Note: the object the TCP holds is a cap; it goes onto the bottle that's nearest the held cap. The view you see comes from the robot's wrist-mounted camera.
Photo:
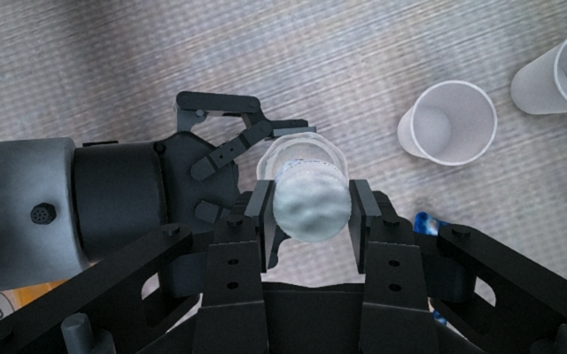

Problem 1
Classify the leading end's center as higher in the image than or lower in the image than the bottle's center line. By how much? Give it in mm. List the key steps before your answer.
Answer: Leading end at (311, 192), bottle at (300, 186)
Gap along the axis ≈ 8.2 mm
Pushed straight on, it lands at (311, 191)
Its miss has a component of 5.2 px toward the bottom of the picture
Scale that way ≈ 2.18 px/mm
Offset = 5.2 / 2.18 = 2.4 mm
Final answer: lower, 2.4 mm
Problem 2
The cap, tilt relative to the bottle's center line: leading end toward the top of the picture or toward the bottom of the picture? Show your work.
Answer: Leading end at (311, 192)
10 mm back along its center line: (311, 202)
If it were straight, that would be at (312, 194)
The difference has a component of 7.9 px toward the bottom of the picture
At about 2.43 px/mm, that's 7.9 / 2.43 = 3.3 mm
Its back end leans asin(3.3 / 10) = 19° that way, so its leading end points toward the top of the picture
Final answer: up
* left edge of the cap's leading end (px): (275, 192)
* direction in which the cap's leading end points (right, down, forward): [0.07, -0.36, 0.93]
